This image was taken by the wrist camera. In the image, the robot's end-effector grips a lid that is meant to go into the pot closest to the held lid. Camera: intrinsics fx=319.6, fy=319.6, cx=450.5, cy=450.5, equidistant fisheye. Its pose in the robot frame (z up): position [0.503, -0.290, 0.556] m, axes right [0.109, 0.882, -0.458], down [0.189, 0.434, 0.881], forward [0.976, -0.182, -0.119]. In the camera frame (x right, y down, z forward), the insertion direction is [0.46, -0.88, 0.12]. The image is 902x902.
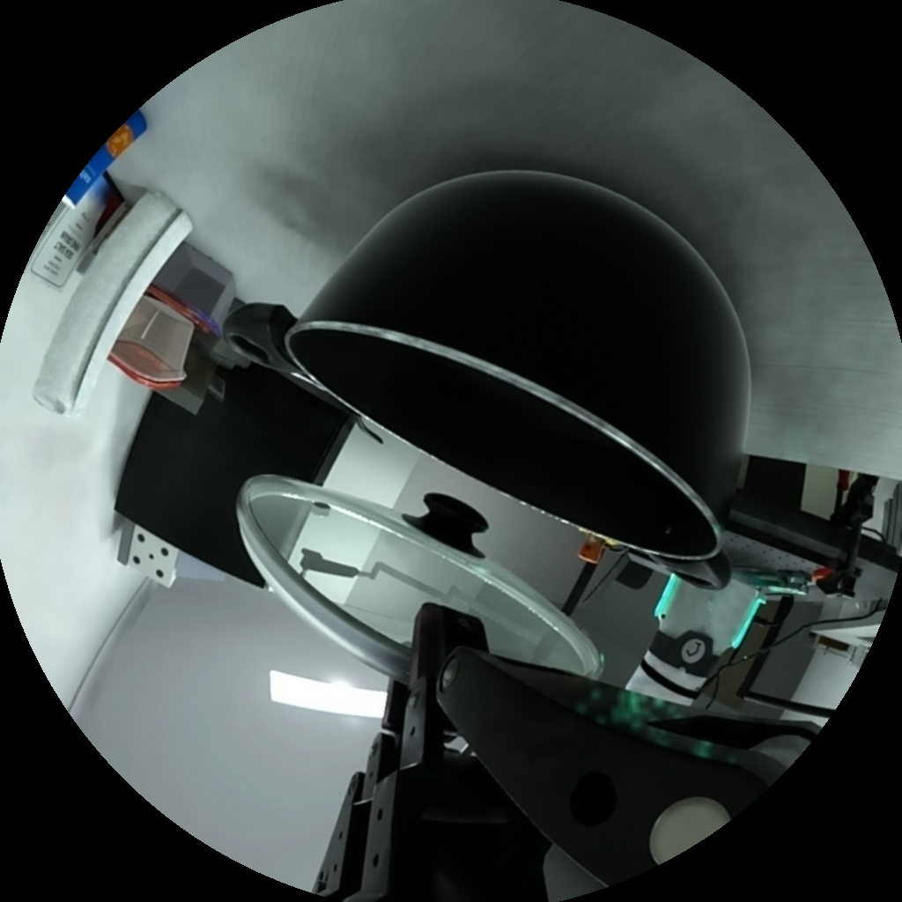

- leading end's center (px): (461, 501)
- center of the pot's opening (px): (490, 467)
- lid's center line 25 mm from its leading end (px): (443, 535)
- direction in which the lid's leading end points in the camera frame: [0.46, -0.88, 0.13]

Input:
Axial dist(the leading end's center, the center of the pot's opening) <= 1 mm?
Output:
no
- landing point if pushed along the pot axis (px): (478, 468)

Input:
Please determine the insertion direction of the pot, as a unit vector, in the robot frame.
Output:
[0.00, 0.00, -1.00]

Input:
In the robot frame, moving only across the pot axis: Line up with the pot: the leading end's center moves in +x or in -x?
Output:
-x

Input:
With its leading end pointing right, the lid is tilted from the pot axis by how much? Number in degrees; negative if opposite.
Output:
0

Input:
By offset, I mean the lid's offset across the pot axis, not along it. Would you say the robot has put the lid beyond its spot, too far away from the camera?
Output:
Yes

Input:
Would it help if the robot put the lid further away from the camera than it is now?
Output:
No

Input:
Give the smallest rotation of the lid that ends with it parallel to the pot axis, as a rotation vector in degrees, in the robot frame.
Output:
[0, 1, 0]

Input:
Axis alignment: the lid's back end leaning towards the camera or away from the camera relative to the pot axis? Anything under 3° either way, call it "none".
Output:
none
